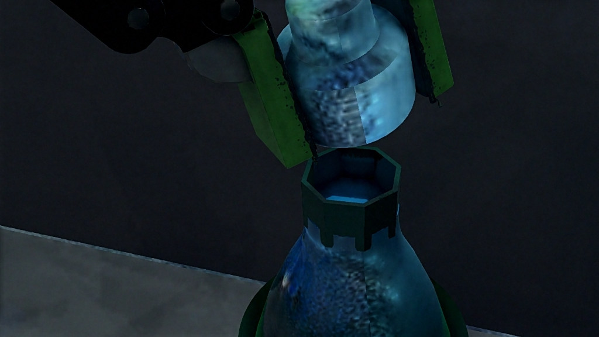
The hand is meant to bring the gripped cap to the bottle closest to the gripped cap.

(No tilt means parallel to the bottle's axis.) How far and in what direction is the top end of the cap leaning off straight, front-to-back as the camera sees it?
13° toward the camera
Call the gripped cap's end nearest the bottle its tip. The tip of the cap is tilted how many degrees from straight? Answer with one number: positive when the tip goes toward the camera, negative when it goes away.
-13°
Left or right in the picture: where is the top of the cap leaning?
Left
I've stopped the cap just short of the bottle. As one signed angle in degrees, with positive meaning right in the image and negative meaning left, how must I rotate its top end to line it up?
9°
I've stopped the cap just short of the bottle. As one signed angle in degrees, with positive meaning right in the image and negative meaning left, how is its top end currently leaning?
-9°
